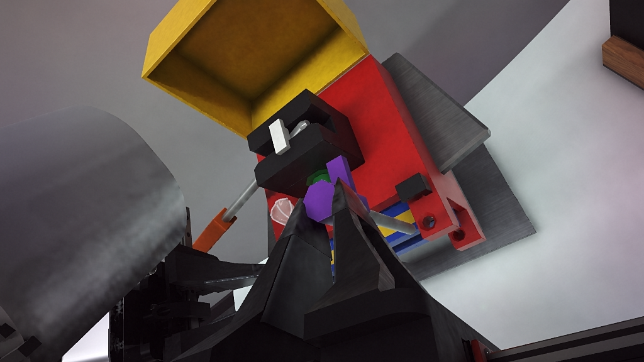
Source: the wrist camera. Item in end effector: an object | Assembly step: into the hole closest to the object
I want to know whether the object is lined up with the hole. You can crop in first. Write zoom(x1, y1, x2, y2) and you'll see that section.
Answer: zoom(360, 180, 460, 280)
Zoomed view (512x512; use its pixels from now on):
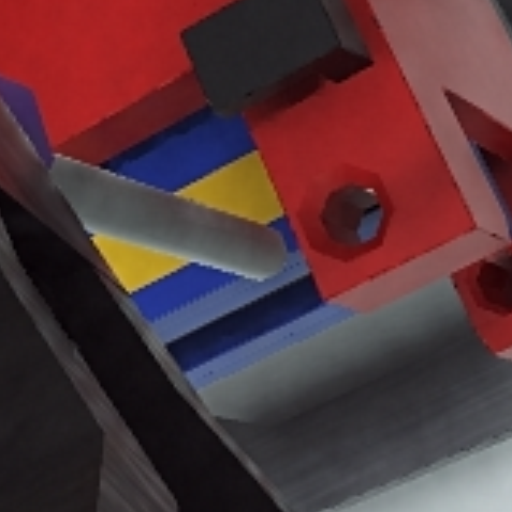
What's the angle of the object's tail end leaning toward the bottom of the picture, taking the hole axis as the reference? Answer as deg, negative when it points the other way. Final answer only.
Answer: +1
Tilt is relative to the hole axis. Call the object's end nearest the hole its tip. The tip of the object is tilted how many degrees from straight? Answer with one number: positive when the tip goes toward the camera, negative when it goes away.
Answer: -2°
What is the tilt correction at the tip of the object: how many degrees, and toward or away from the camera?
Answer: 2° toward the camera
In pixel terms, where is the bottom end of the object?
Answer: [278, 257]
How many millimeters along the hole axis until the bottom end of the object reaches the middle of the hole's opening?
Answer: 13.2 mm
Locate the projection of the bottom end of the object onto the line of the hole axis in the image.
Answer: [300, 193]
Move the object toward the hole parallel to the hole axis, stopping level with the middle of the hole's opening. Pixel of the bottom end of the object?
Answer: [324, 273]
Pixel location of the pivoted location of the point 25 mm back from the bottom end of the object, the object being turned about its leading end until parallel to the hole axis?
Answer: [180, 224]
